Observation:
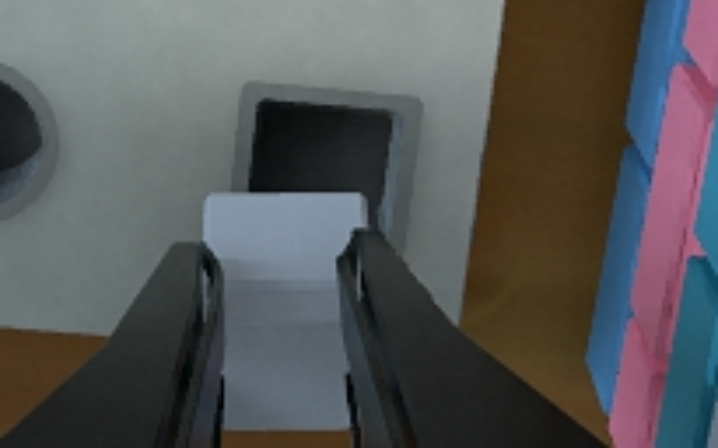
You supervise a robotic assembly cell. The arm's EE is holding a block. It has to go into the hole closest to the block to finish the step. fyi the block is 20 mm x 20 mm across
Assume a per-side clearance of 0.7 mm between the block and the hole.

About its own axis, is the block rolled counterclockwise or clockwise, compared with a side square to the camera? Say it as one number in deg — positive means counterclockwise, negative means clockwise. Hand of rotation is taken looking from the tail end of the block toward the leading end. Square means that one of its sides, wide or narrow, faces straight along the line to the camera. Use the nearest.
-2

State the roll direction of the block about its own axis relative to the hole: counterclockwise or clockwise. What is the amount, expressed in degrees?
counterclockwise, 6°

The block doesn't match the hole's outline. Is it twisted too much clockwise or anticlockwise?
anticlockwise

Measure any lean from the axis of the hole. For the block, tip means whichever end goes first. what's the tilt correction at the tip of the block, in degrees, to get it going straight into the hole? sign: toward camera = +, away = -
-15°

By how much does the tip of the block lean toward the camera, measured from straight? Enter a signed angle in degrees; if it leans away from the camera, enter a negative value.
15°

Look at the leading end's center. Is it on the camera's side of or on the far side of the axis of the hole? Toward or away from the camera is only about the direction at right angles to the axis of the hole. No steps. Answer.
camera's side

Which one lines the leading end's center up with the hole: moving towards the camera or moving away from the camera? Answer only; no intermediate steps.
away

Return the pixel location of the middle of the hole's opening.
(323, 173)

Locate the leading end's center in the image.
(284, 253)

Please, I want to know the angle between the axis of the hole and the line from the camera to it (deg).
25°

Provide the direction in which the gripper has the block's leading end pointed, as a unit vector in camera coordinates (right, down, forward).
[-0.03, -0.46, 0.89]

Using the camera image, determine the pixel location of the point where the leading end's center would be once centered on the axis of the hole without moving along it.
(330, 270)

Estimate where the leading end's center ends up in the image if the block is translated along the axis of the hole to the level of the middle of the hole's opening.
(282, 158)
